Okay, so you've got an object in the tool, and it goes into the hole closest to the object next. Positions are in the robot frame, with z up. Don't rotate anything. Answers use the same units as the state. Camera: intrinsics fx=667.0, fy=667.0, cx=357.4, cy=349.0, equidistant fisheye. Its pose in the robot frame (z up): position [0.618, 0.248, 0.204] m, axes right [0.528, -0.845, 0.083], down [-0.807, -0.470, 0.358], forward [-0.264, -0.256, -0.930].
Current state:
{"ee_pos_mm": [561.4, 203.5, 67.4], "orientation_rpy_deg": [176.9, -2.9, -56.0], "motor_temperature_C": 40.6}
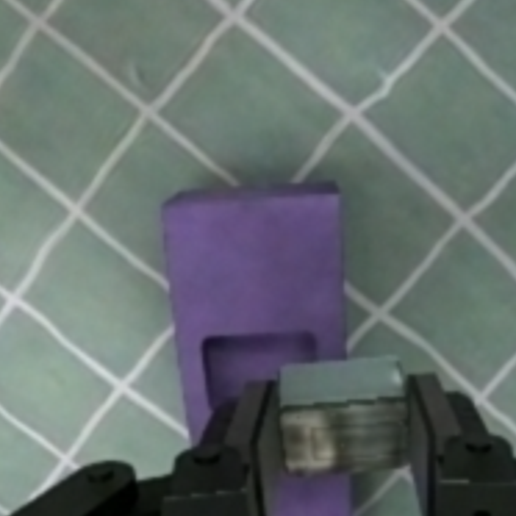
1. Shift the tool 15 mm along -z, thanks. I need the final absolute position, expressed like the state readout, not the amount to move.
[561.4, 203.5, 52.4]
